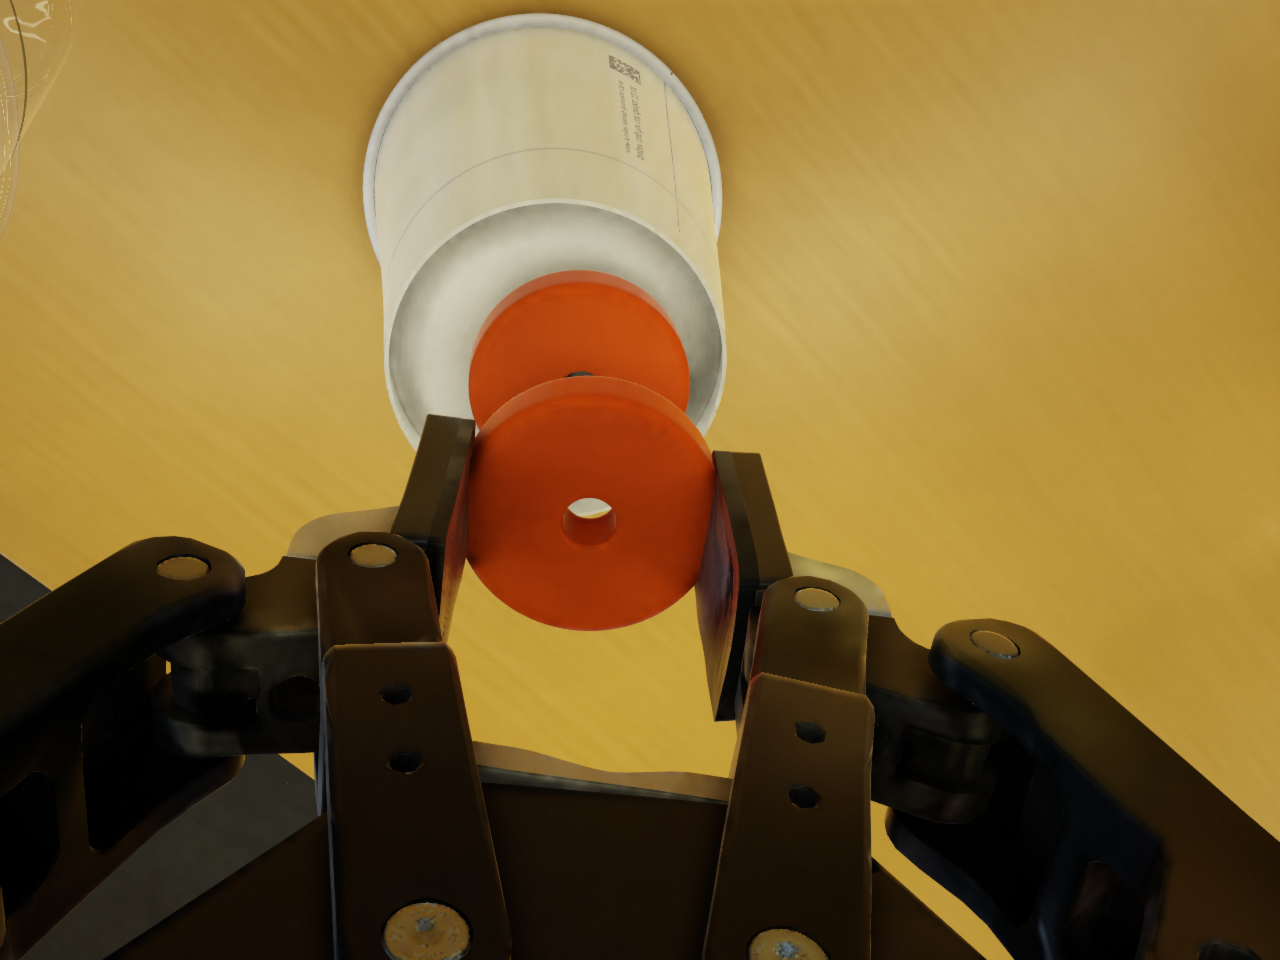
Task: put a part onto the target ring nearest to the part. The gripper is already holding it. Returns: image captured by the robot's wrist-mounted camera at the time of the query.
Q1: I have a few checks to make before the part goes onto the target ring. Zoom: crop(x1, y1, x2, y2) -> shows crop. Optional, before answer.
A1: crop(230, 200, 720, 690)
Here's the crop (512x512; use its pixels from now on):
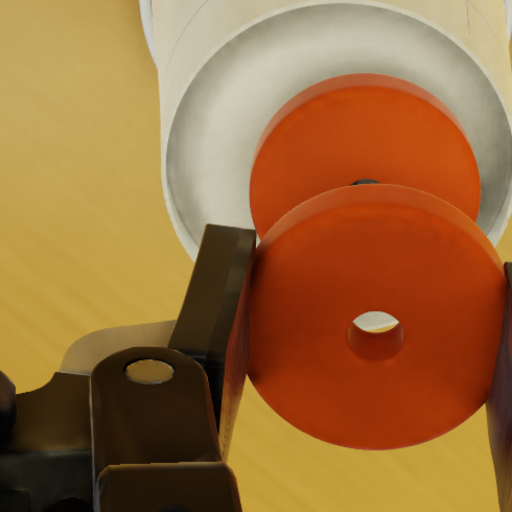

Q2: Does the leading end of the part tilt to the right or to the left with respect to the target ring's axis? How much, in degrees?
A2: right, 3°

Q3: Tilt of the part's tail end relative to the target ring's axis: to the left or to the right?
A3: left

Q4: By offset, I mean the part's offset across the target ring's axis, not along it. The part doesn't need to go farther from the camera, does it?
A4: No, it doesn't.

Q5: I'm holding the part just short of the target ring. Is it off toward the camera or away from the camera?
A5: It's off away from the camera.

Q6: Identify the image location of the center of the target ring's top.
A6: (366, 201)

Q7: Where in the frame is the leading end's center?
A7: (376, 304)

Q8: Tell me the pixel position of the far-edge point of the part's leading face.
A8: (388, 417)

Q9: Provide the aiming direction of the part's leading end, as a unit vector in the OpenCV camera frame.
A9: [-0.03, -0.45, 0.89]

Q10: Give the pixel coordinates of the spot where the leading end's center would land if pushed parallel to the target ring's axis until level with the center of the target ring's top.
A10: (366, 212)

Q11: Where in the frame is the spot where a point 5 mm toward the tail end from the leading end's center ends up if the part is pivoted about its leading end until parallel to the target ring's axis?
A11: (378, 321)
